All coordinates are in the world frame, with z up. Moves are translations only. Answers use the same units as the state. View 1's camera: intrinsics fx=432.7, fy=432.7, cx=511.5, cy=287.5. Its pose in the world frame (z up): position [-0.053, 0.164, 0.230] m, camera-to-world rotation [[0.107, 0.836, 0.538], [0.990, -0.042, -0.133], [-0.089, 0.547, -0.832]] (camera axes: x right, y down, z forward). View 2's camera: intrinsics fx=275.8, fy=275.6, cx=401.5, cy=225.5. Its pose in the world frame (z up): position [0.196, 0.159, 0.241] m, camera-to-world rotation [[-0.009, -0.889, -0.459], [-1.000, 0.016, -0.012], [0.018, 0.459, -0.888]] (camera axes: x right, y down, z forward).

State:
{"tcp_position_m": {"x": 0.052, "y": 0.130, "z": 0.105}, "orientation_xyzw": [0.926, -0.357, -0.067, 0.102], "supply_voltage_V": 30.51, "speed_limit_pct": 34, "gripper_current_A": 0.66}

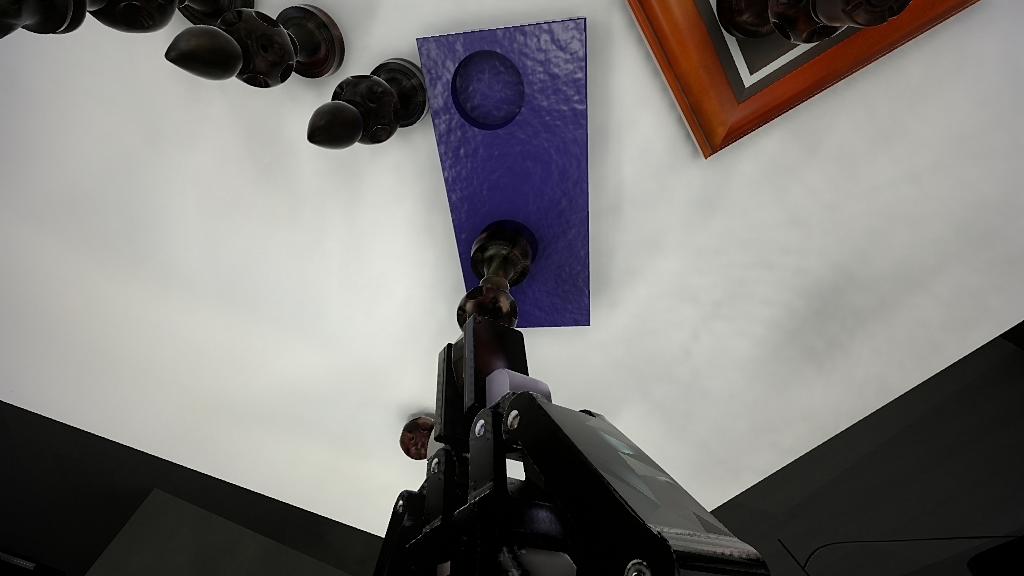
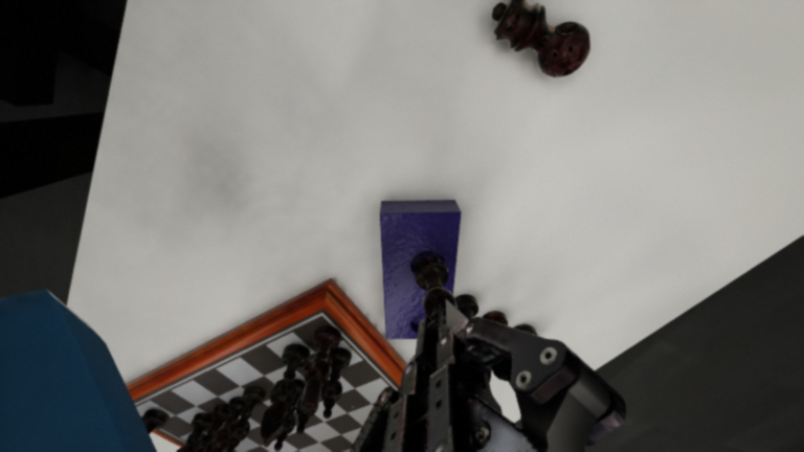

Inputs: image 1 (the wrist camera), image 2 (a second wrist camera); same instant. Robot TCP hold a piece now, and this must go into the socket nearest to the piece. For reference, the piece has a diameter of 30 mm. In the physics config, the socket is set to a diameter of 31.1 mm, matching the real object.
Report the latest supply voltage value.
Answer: 30.51 V

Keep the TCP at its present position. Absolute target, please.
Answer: {"x": 0.052, "y": 0.130, "z": 0.105}
